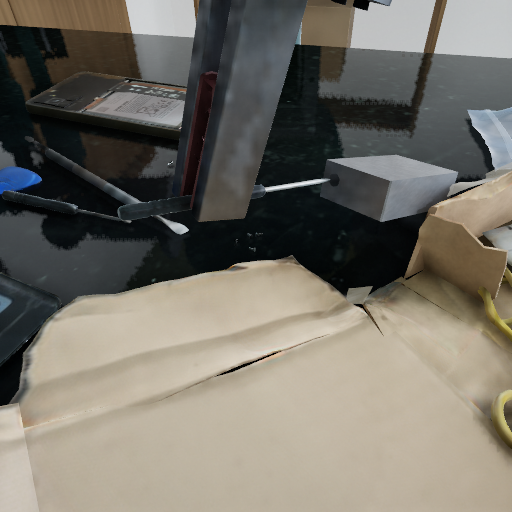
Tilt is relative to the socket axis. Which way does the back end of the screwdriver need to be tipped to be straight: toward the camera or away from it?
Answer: The back end needs to be tipped toward the camera.
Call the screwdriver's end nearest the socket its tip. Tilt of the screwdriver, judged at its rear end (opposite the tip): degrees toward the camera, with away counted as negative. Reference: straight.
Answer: -7°
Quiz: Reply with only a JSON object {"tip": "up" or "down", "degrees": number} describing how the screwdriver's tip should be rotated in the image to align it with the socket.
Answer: {"tip": "down", "degrees": 2}
